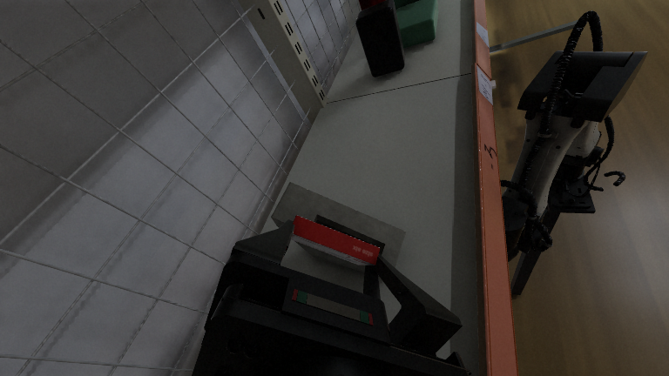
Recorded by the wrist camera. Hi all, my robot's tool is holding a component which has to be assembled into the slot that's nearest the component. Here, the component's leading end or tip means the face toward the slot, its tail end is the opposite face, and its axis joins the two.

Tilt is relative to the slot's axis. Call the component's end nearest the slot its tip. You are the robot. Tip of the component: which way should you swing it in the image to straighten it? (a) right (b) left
a
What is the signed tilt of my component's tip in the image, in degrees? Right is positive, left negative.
-10°
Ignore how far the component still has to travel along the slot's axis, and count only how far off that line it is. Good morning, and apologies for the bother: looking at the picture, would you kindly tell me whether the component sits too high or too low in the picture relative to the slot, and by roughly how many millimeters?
Too low, by 8.4 mm
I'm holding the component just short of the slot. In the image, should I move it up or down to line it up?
up
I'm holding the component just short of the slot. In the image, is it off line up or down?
down
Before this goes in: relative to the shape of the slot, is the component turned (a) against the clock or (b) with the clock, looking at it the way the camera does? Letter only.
a
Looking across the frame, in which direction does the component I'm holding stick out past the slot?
To the left.
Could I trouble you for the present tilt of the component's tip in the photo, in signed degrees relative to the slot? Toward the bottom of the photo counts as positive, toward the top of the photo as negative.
-4°
